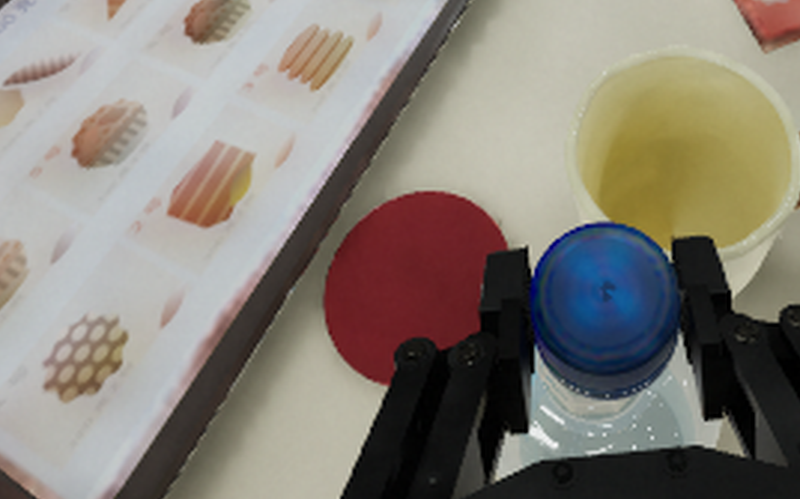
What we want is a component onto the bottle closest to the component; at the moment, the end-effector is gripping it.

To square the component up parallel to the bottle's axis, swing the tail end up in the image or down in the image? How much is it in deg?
Down, 6 degrees
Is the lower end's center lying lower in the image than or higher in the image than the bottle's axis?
Higher
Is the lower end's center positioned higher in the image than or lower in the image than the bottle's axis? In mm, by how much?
Higher, 2.5 mm
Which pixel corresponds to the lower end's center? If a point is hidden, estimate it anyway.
[605, 321]
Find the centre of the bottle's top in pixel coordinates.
[591, 340]
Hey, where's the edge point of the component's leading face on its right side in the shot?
[678, 321]
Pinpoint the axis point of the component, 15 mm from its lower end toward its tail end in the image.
[604, 294]
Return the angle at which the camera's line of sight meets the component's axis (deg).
20 degrees
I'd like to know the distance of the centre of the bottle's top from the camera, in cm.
19.4 cm
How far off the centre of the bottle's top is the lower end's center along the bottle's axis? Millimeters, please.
Unclear from nearly end-on: probably 0 to 18 mm. A look from the side would help.
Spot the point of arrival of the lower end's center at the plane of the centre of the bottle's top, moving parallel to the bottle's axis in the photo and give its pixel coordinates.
[606, 328]
